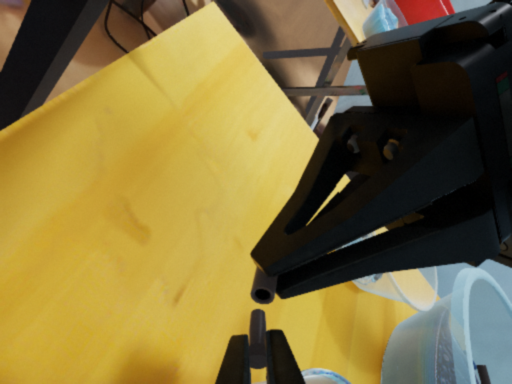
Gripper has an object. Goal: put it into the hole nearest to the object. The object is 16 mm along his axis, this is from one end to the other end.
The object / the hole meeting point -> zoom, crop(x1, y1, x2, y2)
crop(190, 244, 330, 384)
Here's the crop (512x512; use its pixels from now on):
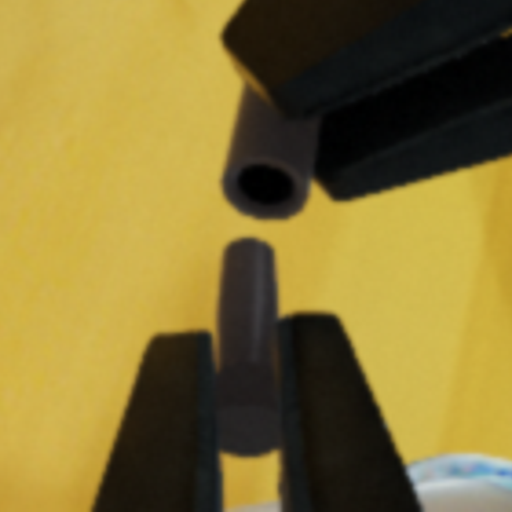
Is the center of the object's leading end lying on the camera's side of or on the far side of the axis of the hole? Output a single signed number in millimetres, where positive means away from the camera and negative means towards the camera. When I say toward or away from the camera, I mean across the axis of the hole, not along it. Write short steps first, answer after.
Leading end at [248, 255], hole at [265, 189]
Gap along the axis ≈ 12.0 mm
Pushed straight in, it lands at [270, 153]
Its miss has a component of 35.4 px towards the camera
Scale that way ≈ 7.65 px/mm
Offset = 35.4 / 7.65 = 4.6 mm
So: -4.6
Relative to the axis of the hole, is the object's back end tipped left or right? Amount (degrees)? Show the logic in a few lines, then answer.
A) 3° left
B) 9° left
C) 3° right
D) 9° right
Leading end at [248, 255]
10 mm back along its center line: [247, 360]
If it were straight, that would be at [226, 355]
The difference has a component of 21.1 px right
At about 12.84 px/mm, that's 21.1 / 12.84 = 1.6 mm
Its back end leans asin(1.6 / 10) = 9° that way, so its leading end points left
So: D
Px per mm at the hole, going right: 10.6
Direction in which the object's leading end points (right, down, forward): [0.01, -0.52, 0.86]
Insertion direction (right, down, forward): [0.18, -0.49, 0.86]
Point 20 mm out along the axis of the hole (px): [226, 371]
